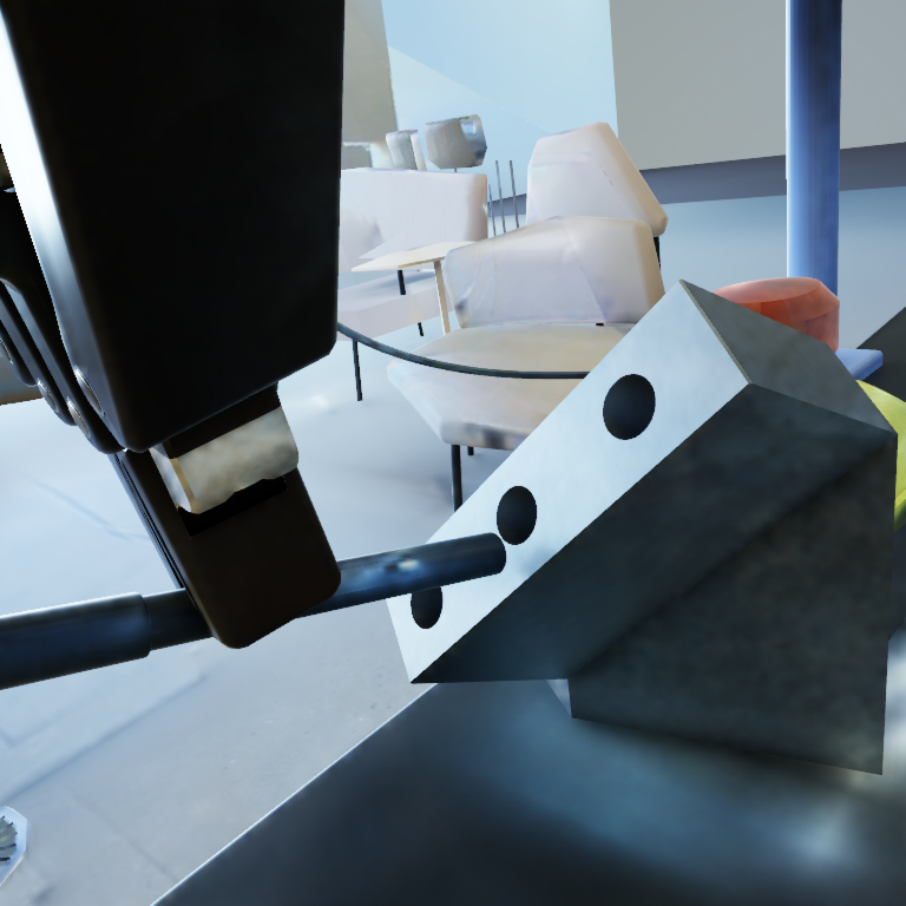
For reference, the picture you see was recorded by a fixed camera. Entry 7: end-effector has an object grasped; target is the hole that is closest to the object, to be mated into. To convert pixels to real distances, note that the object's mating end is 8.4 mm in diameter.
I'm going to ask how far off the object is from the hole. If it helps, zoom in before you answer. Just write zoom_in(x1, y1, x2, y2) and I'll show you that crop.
zoom_in(360, 430, 590, 660)
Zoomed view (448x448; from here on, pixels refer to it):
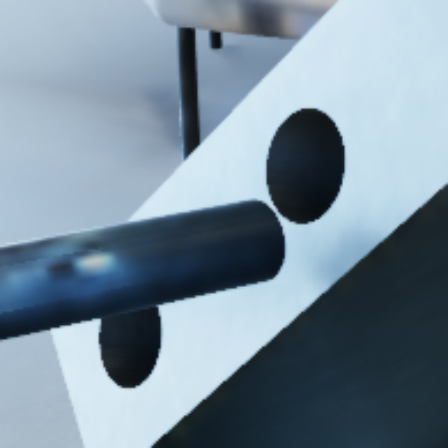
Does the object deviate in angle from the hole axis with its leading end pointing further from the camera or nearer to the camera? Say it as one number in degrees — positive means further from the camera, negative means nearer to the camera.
-3
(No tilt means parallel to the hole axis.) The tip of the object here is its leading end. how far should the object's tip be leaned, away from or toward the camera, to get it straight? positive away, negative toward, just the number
+3°
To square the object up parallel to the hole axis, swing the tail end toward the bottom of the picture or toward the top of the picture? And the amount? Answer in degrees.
up, 13°
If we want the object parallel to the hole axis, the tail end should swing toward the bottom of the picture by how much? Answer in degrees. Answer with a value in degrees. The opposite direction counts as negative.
-13
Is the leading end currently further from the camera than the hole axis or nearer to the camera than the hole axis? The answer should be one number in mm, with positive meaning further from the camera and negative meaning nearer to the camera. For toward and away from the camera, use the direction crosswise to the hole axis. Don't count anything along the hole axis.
0.5
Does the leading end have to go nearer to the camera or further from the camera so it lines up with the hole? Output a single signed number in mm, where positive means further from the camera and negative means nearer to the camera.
-0.5
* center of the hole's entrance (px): [304, 165]
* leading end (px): [261, 239]
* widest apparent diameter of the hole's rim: 116 px
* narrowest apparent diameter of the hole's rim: 79 px
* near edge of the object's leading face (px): [287, 243]
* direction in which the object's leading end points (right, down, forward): [0.81, -0.09, 0.58]
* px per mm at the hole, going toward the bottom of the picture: 9.7
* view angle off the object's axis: 53°
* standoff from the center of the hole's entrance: 4.4 mm
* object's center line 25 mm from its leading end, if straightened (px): [59, 220]
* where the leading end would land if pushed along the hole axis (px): [292, 242]
